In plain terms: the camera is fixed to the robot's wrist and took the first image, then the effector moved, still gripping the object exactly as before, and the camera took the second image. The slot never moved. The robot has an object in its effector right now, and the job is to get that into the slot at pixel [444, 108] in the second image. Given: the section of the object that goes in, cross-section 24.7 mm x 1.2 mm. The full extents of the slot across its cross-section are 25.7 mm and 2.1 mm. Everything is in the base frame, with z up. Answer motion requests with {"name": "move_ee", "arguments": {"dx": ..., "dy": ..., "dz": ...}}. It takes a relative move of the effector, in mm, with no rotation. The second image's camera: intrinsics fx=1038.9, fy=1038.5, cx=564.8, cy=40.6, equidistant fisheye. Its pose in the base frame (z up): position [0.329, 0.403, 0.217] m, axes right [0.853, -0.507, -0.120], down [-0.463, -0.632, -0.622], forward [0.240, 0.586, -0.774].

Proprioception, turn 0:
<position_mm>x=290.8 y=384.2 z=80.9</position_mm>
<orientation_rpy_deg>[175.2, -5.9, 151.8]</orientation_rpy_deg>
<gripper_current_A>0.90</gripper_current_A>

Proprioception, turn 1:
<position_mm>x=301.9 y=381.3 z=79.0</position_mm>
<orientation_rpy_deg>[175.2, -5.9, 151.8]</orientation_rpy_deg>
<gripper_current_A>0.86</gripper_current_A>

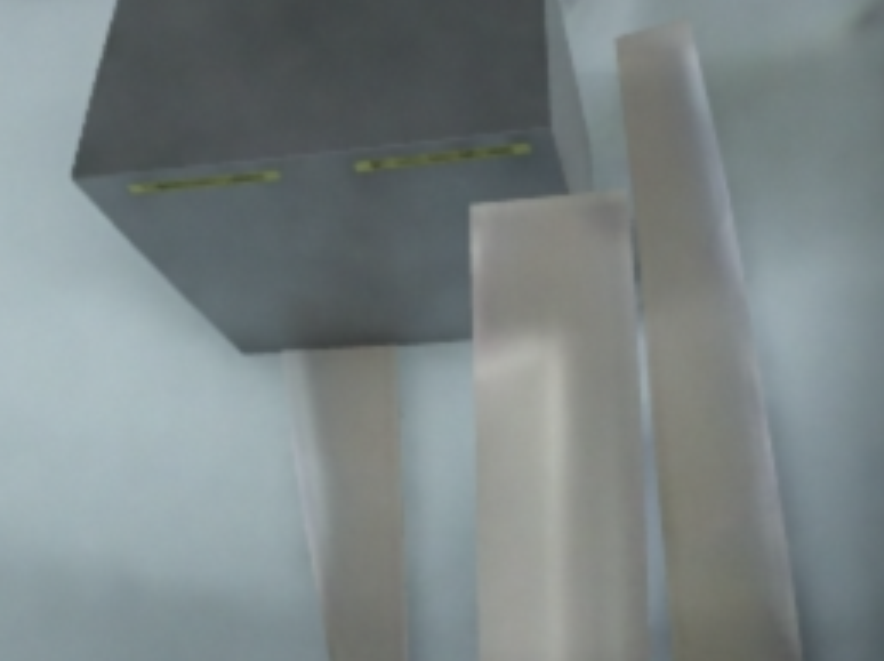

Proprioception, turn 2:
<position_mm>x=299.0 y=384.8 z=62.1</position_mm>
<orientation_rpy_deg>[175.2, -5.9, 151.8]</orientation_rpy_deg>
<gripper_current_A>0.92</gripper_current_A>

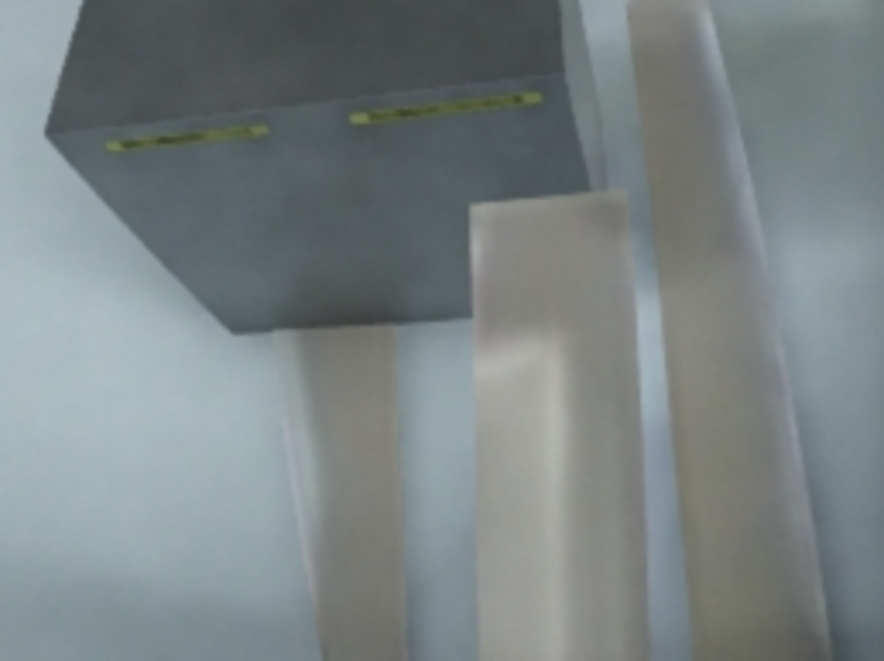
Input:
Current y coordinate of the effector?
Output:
384.8 mm

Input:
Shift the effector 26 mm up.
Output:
{"name": "move_ee", "arguments": {"dx": 0.0, "dy": 0.0, "dz": 26.0}}

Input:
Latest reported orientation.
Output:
[175.2, -5.9, 151.8]

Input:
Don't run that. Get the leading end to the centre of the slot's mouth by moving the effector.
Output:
{"name": "move_ee", "arguments": {"dx": -7.2, "dy": 19.6, "dz": 6.7}}
